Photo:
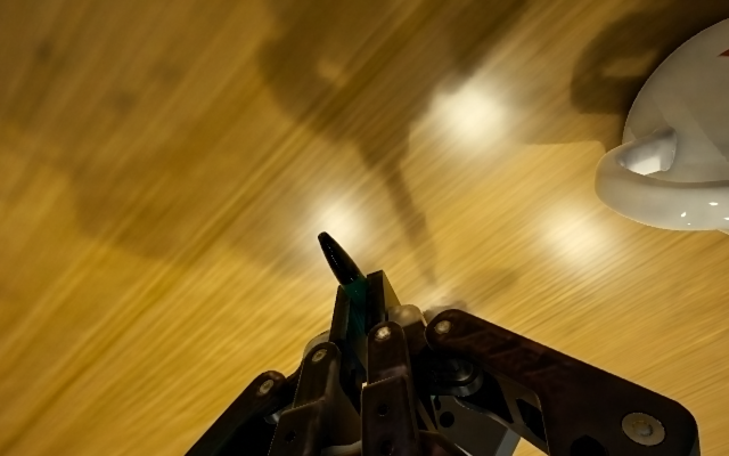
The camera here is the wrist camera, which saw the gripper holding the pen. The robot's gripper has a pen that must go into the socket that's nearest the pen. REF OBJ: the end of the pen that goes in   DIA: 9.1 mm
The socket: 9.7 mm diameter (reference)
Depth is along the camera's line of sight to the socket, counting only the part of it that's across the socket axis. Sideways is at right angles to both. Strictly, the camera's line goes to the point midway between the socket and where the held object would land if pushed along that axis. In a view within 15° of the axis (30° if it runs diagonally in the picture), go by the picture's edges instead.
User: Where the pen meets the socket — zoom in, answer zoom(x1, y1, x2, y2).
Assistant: zoom(390, 336, 510, 456)
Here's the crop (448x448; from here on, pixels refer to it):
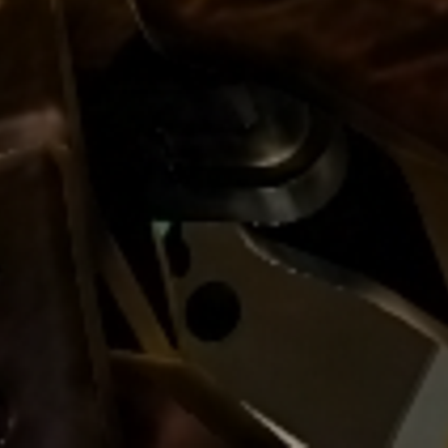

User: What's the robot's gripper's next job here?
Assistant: Swing the pen's tail end 4.0 deg left and 11.7 deg farther from the camera, pivoting on its leading end. Then push it straight in.
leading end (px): [173, 263]
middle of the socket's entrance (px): [212, 310]
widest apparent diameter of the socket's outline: 63 px
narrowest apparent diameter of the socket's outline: 54 px
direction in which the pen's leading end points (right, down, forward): [0.40, 0.72, 0.57]
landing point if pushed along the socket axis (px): [214, 310]
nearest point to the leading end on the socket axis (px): [170, 263]
